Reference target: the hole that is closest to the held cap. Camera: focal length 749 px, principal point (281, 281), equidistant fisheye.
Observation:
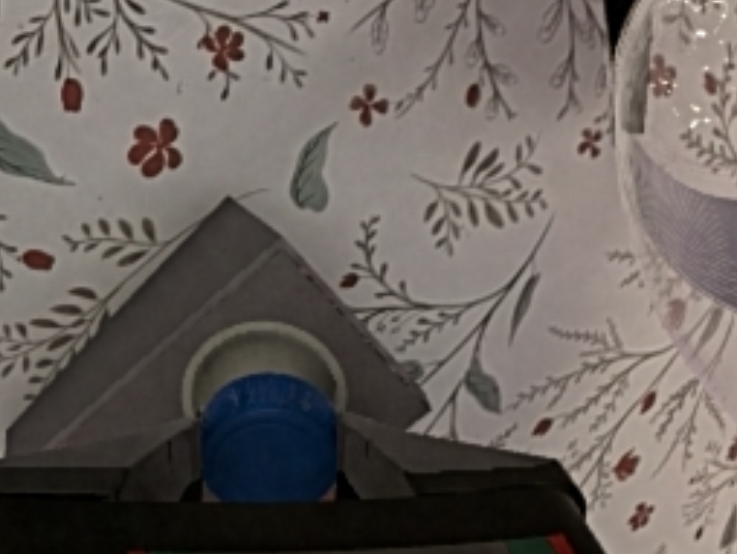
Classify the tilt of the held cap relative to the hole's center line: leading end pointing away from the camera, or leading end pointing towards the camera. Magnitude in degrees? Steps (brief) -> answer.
If it were straight, the held cap would be seen about 27° from end-on
It's seen about 37° from end-on
Its rear end leans 37 - 27 = 10° away from the camera, so its leading end points towards the camera
Answer: towards, 10 degrees
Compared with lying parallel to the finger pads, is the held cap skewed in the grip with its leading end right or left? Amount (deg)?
right, 1 degree
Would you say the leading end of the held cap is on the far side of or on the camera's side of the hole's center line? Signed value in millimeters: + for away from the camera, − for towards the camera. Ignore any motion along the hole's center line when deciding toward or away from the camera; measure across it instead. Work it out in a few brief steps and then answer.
Leading end at (269, 431), hole at (263, 399)
Gap along the axis ≈ 15.8 mm
Pushed straight in, it lands at (271, 400)
Its miss has a component of 0.5 px away from the camera
Scale that way ≈ 3.85 px/mm
Offset = 0.5 / 3.85 = 0.1 mm
Answer: +0.1
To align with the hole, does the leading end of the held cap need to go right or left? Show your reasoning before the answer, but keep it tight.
Leading end at (269, 431), hole at (263, 399)
Gap along the axis ≈ 15.8 mm
Pushed straight in, it lands at (271, 400)
Its miss has a component of 7.3 px right
Scale that way ≈ 4.26 px/mm
Offset = 7.3 / 4.26 = 1.7 mm
Answer: left
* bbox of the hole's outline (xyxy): [190, 330, 337, 463]
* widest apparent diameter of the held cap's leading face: 140 px
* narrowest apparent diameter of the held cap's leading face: 111 px
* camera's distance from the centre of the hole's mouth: 17.6 cm
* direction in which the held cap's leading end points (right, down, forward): [0.00, -0.42, 0.91]
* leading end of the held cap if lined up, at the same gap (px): (261, 430)
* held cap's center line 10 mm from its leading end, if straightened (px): (268, 453)
